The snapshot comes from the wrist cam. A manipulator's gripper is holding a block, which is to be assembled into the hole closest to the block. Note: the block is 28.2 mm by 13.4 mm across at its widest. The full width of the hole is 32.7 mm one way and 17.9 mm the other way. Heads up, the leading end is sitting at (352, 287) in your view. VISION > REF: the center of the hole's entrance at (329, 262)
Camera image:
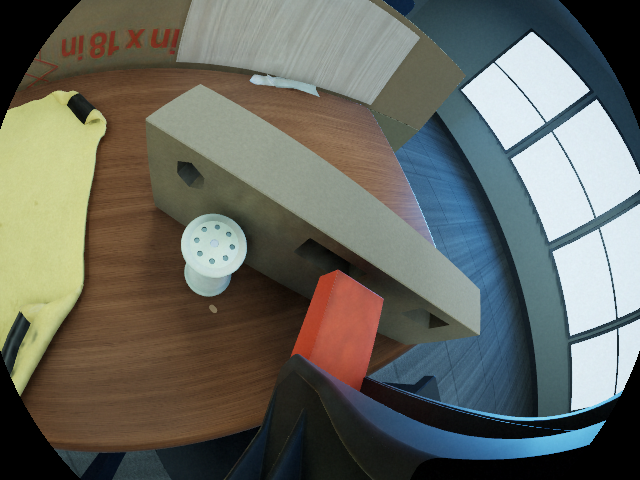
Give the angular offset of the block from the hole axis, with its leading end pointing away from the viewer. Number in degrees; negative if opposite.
0
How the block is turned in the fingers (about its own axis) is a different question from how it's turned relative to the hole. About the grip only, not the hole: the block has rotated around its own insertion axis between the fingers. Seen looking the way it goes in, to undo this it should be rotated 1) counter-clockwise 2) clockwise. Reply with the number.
1
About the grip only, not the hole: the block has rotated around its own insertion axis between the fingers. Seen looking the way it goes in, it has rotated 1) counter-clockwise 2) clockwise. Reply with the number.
2
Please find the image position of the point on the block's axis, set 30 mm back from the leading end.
(333, 352)
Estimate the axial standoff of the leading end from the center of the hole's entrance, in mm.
9.7 mm
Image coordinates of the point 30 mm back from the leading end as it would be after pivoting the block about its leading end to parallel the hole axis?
(333, 352)
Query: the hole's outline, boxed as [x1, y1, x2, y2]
[292, 237, 367, 282]
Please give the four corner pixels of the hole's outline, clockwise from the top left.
(292, 251), (310, 237), (367, 273), (345, 282)
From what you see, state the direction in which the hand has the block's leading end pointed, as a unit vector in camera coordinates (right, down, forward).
[0.31, -0.77, 0.56]
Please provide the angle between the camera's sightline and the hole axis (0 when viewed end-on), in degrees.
61°
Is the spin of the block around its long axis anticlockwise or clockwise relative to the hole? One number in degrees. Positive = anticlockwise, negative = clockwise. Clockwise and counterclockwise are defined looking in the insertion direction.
-4
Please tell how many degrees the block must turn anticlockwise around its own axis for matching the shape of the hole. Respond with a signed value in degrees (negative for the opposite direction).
4
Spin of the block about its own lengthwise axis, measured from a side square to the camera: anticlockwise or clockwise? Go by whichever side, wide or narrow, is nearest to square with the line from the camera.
Clockwise
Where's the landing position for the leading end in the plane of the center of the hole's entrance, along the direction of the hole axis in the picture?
(357, 269)
